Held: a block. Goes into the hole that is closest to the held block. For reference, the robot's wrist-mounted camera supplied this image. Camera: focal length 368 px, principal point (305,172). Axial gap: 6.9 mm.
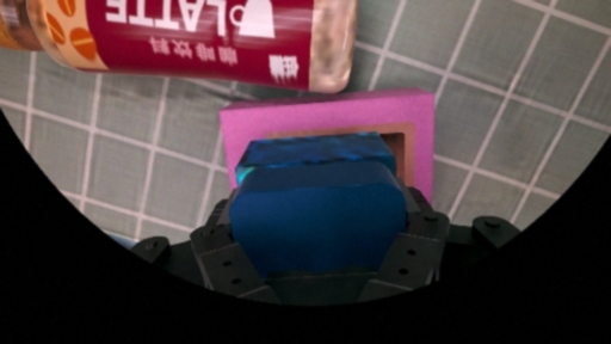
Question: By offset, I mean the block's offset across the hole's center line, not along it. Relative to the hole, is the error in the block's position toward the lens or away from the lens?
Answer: Toward the lens
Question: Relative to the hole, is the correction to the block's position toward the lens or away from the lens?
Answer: Away from the lens
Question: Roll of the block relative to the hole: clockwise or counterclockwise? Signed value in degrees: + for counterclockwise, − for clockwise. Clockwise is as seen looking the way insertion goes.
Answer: -0.4
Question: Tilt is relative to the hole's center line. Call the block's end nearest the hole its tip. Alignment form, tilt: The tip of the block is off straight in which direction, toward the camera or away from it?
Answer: The tip is off straight by 2.8° toward the camera.
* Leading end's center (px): (317,194)
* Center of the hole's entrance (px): (342,197)
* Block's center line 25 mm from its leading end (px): (318,217)
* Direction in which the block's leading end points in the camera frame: [0.01, -0.35, 0.94]
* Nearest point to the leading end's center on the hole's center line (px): (343,202)
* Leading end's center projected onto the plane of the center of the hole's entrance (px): (317,190)
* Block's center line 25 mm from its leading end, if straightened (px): (317,215)
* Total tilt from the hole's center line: 2.9 degrees
